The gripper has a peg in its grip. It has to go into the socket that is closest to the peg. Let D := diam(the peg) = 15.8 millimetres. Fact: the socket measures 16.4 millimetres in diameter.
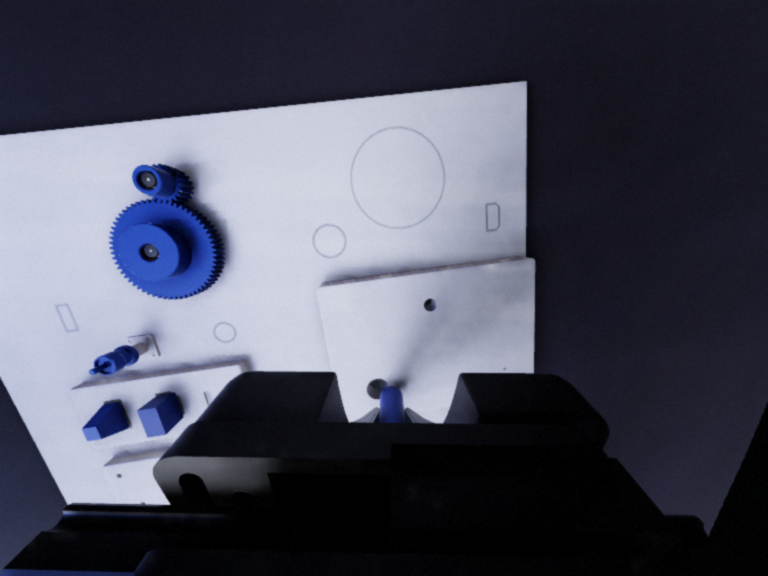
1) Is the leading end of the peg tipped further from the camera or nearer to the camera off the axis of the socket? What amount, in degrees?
Further, 10°
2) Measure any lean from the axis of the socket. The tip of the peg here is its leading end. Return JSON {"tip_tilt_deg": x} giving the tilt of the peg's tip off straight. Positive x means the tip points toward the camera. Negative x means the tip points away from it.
{"tip_tilt_deg": -10}
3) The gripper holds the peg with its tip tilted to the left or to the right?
The tip is tilted to the right.
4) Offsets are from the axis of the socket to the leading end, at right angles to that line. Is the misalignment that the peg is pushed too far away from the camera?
Yes
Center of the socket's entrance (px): (378, 389)
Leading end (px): (391, 396)
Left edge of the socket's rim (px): (366, 390)
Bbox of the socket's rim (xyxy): [367, 378, 389, 399]
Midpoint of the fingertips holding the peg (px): (391, 413)
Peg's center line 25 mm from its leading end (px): (391, 417)
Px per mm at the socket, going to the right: 1.4
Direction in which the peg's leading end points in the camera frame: [0.02, -0.05, 1.00]
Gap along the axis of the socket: 6.4 mm
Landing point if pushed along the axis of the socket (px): (390, 390)
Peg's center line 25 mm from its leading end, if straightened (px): (395, 423)
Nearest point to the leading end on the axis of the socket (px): (378, 394)
